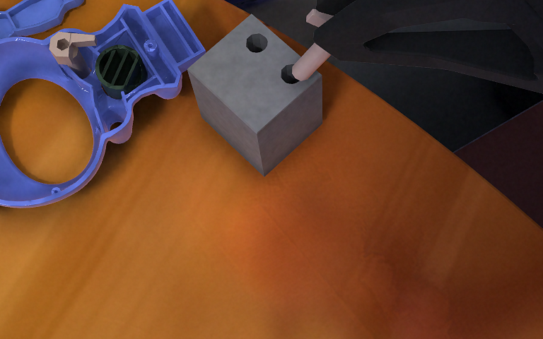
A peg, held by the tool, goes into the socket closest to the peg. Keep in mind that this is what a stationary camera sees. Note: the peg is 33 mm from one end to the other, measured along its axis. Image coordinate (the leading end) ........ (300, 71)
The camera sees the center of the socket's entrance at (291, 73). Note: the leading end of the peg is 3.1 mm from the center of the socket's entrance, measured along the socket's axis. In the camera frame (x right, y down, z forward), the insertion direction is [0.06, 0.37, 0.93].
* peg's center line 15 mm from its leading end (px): (318, 52)
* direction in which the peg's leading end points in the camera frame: [-0.35, 0.30, 0.89]
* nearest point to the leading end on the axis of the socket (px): (291, 69)
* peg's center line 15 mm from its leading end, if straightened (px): (299, 49)
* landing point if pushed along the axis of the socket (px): (300, 76)
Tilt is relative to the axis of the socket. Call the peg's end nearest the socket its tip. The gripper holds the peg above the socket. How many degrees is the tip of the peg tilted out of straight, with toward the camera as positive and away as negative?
-4°
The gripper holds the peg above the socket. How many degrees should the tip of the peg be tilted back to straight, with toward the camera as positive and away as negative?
+4°
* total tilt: 24°
